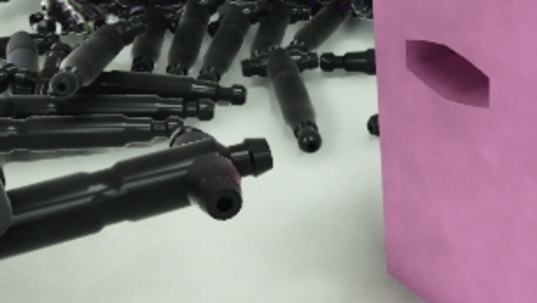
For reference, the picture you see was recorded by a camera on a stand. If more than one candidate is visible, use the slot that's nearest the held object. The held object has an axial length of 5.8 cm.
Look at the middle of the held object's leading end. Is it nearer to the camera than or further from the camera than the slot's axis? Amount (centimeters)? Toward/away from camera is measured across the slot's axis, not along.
0.0 cm
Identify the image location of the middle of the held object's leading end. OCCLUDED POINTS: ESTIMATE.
(267, 153)
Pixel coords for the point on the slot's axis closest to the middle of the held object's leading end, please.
(258, 127)
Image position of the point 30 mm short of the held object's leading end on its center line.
(34, 216)
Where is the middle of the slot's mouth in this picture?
(445, 72)
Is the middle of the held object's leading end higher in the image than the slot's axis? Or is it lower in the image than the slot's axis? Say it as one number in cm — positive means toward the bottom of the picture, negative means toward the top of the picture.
0.4
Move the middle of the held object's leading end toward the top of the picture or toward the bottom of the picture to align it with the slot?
up
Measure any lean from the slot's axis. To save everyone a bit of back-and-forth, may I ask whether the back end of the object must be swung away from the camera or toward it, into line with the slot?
Toward
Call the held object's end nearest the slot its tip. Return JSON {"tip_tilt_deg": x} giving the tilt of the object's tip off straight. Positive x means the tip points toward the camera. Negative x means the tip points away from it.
{"tip_tilt_deg": 11}
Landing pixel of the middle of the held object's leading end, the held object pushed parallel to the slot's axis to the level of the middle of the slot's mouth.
(453, 94)
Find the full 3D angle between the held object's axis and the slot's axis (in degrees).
12°
